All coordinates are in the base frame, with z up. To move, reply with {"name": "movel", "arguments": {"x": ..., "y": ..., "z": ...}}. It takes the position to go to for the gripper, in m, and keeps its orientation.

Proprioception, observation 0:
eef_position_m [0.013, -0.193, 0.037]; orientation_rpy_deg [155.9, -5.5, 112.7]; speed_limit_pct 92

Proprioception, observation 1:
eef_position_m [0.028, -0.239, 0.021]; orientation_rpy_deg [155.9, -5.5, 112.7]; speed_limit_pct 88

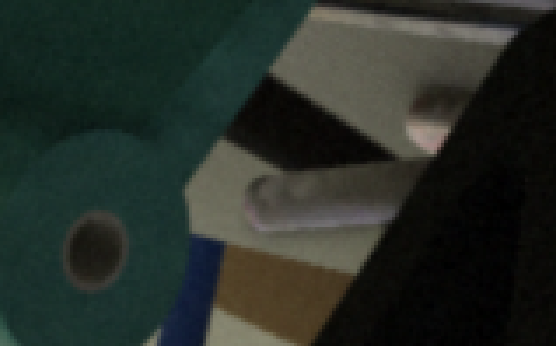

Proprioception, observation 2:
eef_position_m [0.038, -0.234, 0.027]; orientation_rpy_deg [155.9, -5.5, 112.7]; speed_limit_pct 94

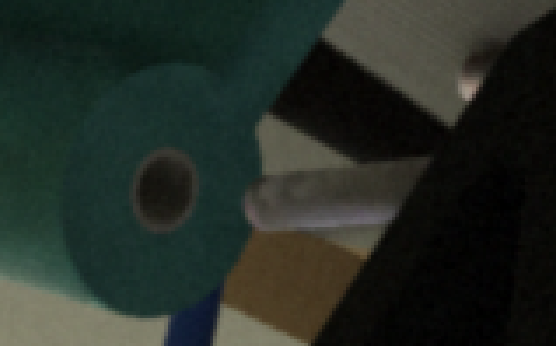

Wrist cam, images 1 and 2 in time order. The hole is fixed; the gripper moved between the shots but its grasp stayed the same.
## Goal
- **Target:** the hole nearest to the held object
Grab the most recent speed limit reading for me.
94%
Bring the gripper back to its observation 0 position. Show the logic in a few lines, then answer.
Now at [0.038, -0.234, 0.027]
Move by [-0.025, 0.041, 0.010]
x: 0.038 - 0.025 = 0.013
y: -0.234 + 0.041 = -0.193
z: 0.027 + 0.010 = 0.037
Answer: {"name": "movel", "arguments": {"x": 0.013, "y": -0.193, "z": 0.037}}
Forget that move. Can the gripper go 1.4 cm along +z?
{"name": "movel", "arguments": {"x": 0.038, "y": -0.234, "z": 0.041}}
